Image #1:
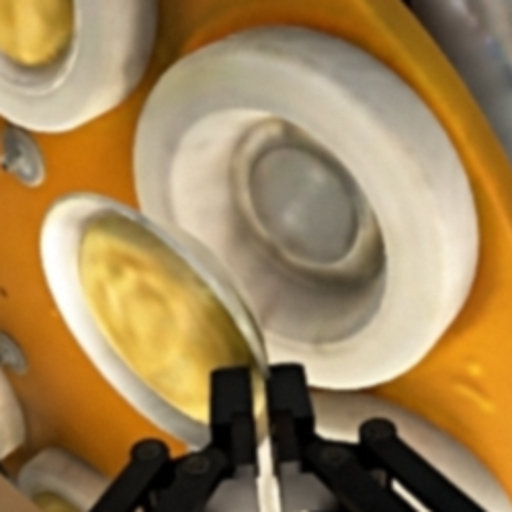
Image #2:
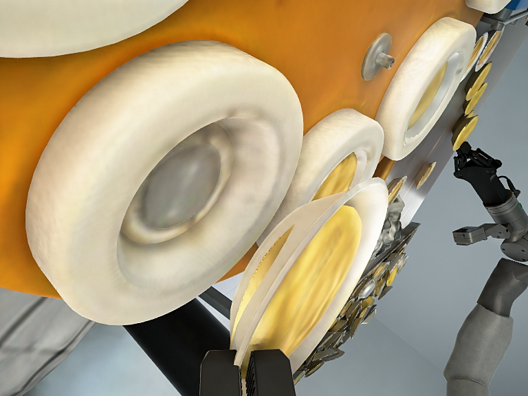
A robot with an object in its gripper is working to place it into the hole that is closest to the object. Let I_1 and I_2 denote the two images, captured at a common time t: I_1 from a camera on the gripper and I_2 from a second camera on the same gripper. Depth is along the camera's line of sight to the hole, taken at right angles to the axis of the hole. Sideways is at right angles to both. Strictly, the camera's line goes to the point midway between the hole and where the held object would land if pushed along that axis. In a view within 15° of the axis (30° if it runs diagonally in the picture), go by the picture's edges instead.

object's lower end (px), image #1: (188, 300)
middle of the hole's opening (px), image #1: (272, 233)
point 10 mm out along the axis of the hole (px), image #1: (249, 250)
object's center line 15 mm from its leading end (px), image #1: (145, 335)
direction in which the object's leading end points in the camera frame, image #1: [0.64, -0.47, 0.61]
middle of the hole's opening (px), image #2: (209, 208)
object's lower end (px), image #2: (282, 268)
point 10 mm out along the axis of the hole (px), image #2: (228, 224)
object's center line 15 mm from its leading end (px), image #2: (322, 296)
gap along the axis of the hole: 34.5 mm
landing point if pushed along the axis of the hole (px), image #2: (208, 207)
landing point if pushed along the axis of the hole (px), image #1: (273, 236)

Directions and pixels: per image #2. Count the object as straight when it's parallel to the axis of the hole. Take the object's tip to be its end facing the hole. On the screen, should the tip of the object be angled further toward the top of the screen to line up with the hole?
Yes

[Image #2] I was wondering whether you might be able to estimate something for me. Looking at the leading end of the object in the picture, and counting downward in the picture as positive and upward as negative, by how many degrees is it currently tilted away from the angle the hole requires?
+5°

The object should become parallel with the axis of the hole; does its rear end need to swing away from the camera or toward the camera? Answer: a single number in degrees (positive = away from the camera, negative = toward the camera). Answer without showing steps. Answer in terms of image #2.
4

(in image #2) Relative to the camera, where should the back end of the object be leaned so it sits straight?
Away from the camera

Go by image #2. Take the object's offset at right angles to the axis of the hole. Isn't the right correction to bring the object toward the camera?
No

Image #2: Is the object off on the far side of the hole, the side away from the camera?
No
